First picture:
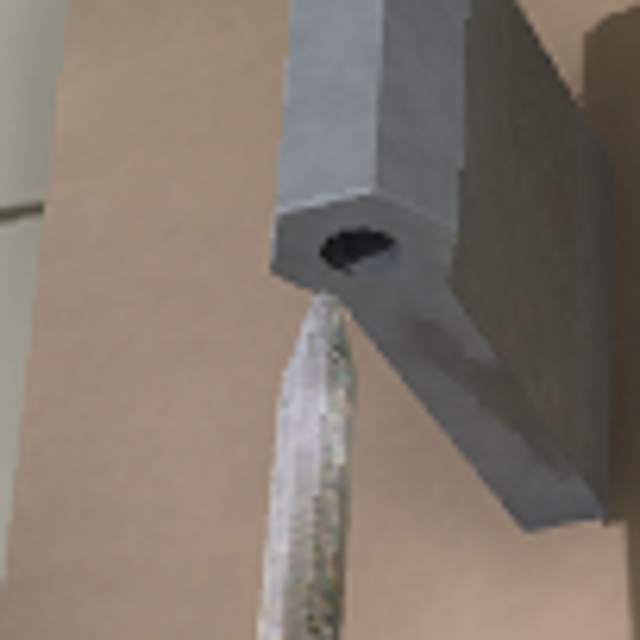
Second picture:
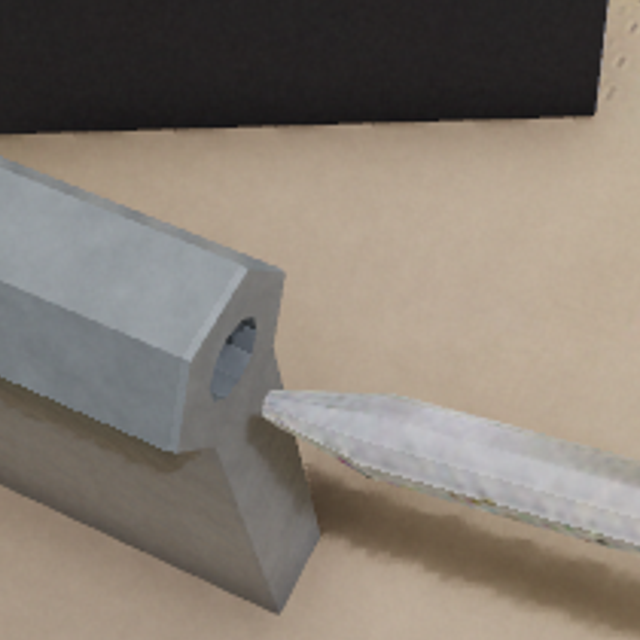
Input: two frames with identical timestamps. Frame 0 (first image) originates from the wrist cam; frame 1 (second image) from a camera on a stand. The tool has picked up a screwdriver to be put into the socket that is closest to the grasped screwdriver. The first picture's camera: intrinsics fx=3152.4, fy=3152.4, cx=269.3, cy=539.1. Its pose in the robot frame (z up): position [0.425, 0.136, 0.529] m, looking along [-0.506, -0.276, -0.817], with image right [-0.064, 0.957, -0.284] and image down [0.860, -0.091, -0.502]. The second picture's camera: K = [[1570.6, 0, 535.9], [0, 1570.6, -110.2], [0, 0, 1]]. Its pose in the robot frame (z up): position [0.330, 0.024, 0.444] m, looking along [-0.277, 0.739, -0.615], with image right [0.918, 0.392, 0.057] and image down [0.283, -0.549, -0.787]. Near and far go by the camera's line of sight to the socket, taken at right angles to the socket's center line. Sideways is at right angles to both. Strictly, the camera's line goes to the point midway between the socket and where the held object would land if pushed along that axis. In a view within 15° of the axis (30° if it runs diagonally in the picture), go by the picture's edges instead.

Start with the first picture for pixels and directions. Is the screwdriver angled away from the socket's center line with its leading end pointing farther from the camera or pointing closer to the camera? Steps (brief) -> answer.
If it were straight, the screwdriver would be seen about 55° from end-on
It's seen about 46° from end-on
Its rear end leans 55 - 46 = 9° closer to the camera, so its leading end points farther from the camera
=> Farther
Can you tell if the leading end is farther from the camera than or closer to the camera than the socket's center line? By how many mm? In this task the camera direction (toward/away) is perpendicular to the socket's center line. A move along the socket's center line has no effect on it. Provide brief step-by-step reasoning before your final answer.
The first picture: leading end at (325, 301), socket at (362, 253)
The second picture: leading end at (269, 404), socket at (233, 359)
Let g be the gap along the axis, d the offset away from the first picture's camera, and s the offset to the right in the first picture
s ≈ -2.5 mm
In the first picture it looks 3.7 mm out along the axis: 0.81 g + 0.58 d = 3.7
In the second picture it looks 1.8 mm across the axis (down is positive): 0.74 d - 0.67 s = 1.8
Solving: g = 4.4 mm, d = 0.2 mm
=> Farther, 0.2 mm
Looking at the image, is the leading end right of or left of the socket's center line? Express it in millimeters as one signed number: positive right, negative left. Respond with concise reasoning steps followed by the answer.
Leading end at (325, 301), socket at (362, 253)
Gap along the axis ≈ 4.4 mm
Pushed straight in, it lands at (328, 252)
Its miss has a component of 33.7 px left
Scale that way ≈ 13.53 px/mm
Offset = 33.7 / 13.53 = 2.5 mm
=> -2.5
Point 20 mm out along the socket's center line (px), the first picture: (348, 483)
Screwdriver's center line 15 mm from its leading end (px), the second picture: (468, 459)
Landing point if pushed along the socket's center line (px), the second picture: (214, 380)
